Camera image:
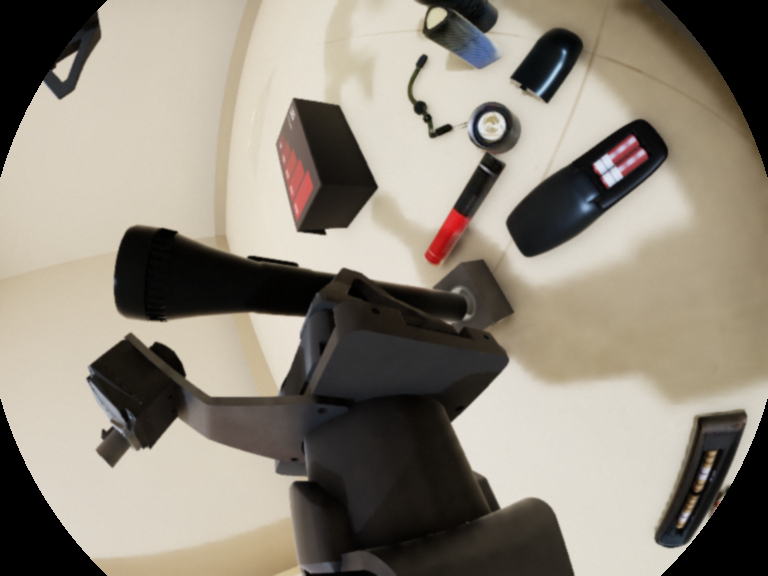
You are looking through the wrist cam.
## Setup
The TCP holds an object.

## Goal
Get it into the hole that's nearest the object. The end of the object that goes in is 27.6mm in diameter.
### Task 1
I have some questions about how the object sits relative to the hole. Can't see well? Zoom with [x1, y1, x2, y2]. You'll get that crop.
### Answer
[380, 270, 510, 400]
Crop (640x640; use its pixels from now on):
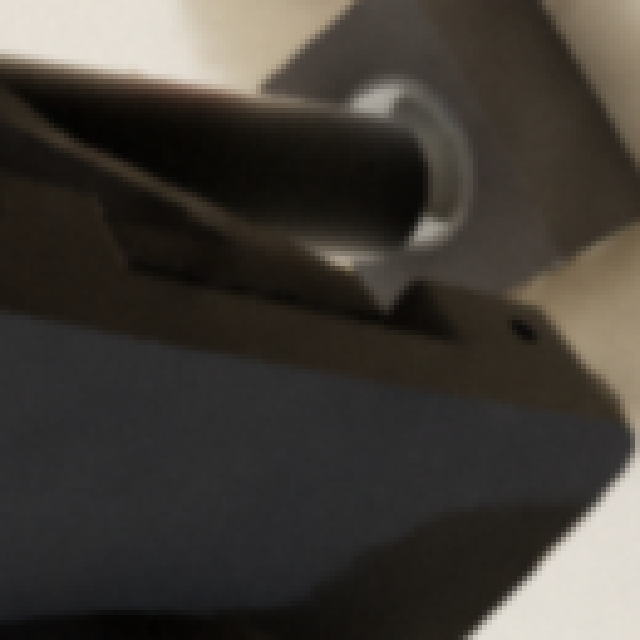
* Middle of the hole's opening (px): (398, 164)
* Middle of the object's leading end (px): (370, 187)
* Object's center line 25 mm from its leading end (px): (285, 179)
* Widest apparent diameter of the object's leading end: 148 px
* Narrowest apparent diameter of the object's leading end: 117 px
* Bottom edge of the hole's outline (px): (423, 240)
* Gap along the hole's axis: 3.9 mm
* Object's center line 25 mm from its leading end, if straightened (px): (283, 216)
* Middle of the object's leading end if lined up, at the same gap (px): (386, 169)
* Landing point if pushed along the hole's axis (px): (383, 182)
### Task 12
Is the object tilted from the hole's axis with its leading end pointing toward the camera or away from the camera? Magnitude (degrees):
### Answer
6 deg away
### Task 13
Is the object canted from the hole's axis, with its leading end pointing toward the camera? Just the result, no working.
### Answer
No
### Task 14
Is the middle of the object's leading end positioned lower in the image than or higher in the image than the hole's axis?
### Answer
Lower
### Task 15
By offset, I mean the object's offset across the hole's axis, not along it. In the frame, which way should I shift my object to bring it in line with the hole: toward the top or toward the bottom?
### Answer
top
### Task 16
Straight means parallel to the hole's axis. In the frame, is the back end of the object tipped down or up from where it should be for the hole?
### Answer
up
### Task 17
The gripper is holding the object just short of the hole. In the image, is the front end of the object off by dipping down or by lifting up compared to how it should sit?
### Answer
down
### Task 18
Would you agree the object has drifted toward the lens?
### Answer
No
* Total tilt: 15 deg
